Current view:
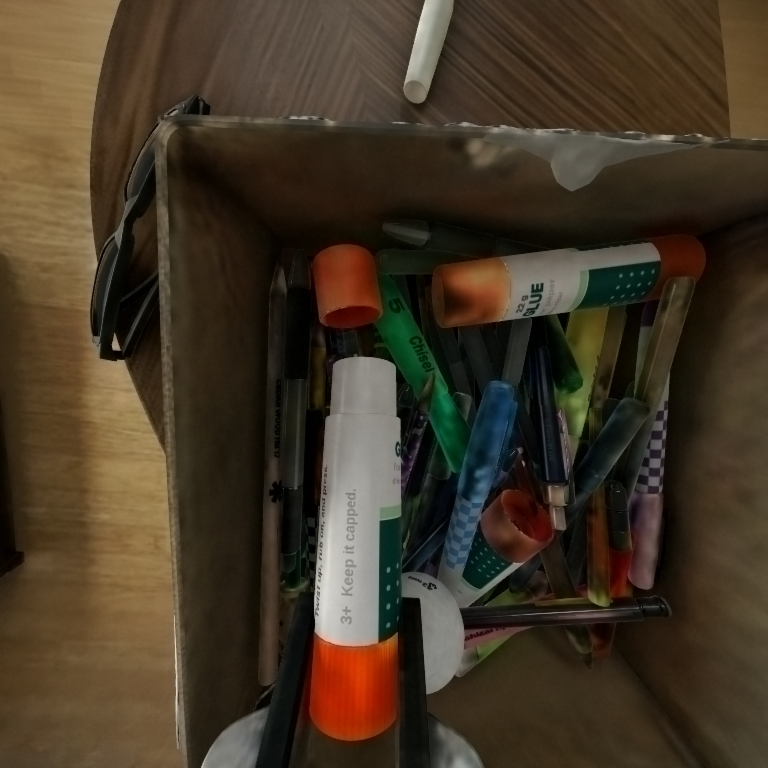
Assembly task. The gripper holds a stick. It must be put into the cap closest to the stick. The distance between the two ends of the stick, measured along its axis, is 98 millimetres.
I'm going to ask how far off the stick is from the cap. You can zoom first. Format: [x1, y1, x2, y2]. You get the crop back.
[160, 210, 600, 650]
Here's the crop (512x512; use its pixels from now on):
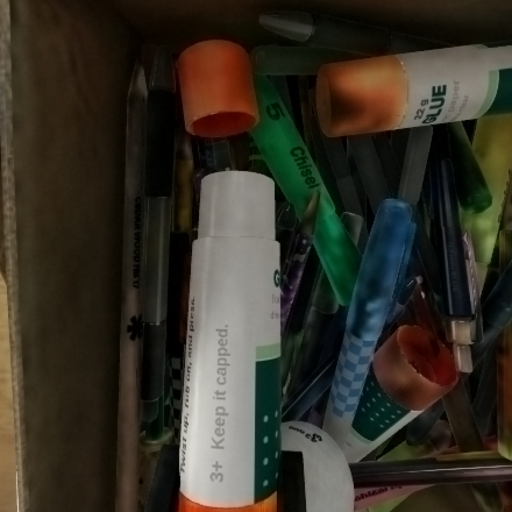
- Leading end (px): [238, 184]
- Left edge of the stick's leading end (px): [201, 183]
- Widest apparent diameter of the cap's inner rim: 67 px
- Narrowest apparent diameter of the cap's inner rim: 23 px
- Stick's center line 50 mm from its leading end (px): [233, 352]
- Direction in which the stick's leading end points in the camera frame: [0.01, -0.96, 0.27]
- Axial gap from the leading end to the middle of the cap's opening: 23.5 mm
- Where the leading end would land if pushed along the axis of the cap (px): [227, 114]
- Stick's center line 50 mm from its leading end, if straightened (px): [262, 343]

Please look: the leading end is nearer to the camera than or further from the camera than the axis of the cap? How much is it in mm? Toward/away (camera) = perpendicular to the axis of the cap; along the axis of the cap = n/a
Nearer, 10.0 mm

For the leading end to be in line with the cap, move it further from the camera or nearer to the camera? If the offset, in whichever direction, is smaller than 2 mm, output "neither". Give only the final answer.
Further

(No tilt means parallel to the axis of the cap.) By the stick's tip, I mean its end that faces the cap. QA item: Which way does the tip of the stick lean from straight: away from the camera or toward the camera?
The tip leans 9.4° away from the camera.

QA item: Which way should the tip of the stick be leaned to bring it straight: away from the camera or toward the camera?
The tip should be leaned 9.4° toward the camera.

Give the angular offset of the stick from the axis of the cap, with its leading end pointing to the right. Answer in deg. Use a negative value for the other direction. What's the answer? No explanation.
9.8

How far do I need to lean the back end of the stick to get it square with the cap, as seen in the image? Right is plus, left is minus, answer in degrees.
9.8°
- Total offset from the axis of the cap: 10.2 mm
